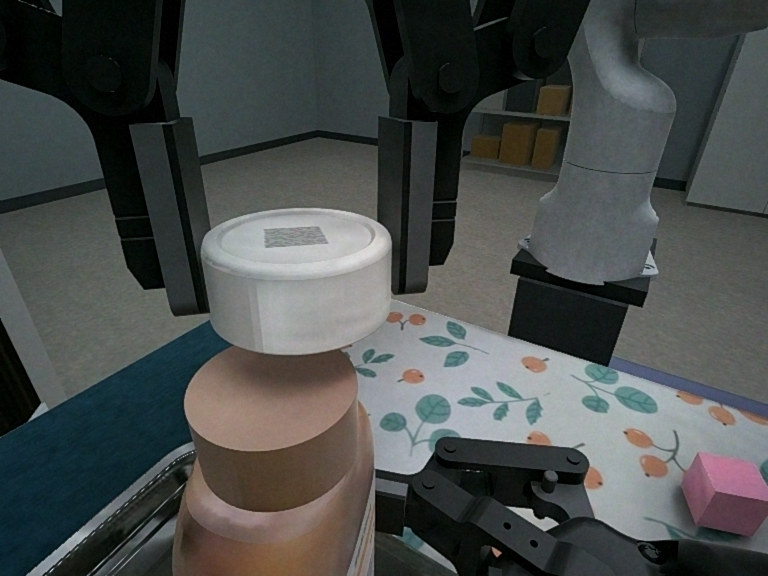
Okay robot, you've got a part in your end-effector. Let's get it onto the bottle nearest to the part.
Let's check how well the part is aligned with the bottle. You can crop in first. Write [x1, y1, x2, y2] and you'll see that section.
[150, 210, 500, 560]
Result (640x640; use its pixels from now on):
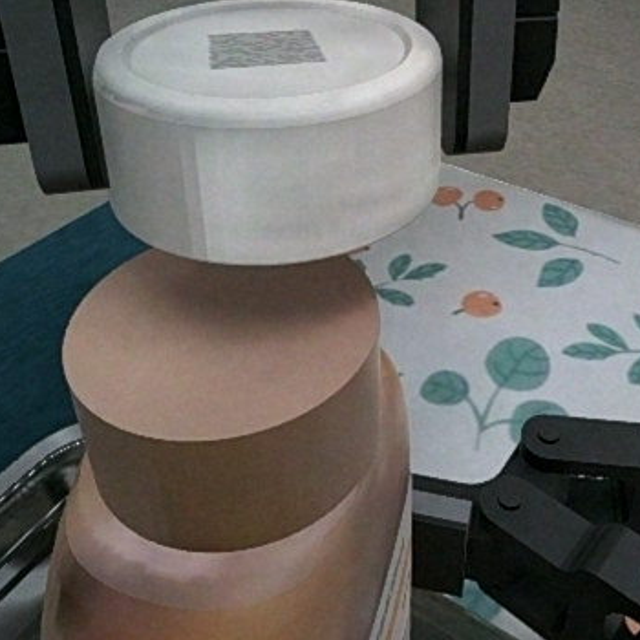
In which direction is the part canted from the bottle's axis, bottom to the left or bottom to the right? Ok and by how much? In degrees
left, 1°
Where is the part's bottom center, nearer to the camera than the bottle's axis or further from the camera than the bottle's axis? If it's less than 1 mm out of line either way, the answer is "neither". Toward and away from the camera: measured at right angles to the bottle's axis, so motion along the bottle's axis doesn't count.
further
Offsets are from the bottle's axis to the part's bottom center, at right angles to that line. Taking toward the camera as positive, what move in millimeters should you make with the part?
13 mm
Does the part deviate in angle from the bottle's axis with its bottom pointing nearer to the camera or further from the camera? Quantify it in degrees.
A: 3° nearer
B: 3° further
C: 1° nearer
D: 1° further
A
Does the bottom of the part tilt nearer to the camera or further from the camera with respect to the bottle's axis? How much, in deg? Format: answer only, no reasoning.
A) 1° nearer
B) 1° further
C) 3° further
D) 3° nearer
D
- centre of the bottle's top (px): (226, 316)
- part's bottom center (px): (280, 174)
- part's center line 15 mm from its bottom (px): (272, 65)
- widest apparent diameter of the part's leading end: 331 px
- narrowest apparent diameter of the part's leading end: 157 px
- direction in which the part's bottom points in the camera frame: [-0.02, 0.89, 0.45]
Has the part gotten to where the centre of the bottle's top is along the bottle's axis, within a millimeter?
no
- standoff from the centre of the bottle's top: 1.1 cm
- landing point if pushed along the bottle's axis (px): (286, 244)
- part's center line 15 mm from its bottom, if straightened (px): (271, 67)
